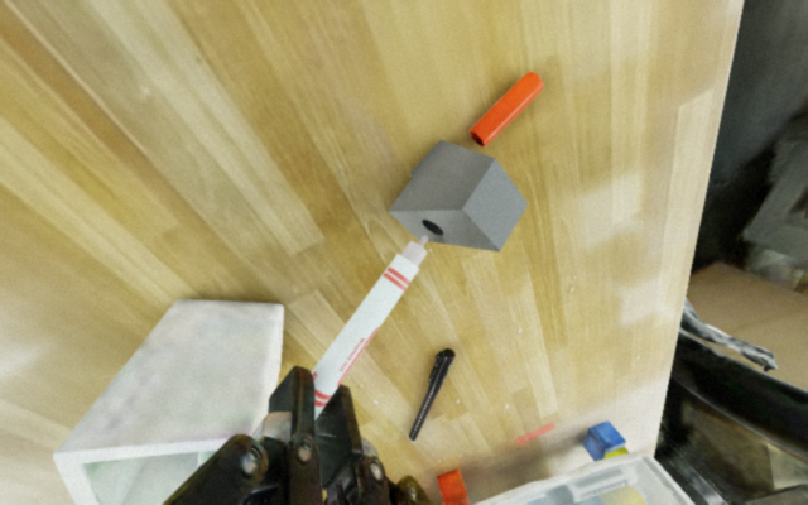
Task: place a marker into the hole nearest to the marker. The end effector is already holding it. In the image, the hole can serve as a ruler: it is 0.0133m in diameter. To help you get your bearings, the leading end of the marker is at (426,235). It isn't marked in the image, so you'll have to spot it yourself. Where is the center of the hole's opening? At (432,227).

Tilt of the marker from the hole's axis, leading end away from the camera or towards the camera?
Towards
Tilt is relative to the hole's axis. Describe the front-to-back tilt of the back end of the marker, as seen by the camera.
Leaning away from the camera
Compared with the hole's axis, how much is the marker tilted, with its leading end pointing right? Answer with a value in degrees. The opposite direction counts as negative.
1.4
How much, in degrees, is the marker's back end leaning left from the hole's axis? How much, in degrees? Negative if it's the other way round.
1.4
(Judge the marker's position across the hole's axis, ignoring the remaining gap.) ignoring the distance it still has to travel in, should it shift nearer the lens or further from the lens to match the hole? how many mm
nearer the lens, 3 mm
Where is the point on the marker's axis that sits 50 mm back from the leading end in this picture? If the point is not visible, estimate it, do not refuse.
(371,314)
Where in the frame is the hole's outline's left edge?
(422,220)
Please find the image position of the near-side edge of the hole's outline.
(435,224)
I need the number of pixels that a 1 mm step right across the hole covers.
1.9
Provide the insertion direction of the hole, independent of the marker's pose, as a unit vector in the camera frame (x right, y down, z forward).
[0.55, -0.81, 0.20]
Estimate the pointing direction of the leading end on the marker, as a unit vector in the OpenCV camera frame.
[0.58, -0.80, 0.15]
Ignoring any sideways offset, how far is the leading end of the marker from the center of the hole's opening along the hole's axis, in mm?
4 mm
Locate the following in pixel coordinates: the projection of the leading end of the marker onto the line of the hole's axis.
(428,234)
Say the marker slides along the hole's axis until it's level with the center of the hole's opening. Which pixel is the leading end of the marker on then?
(431,229)
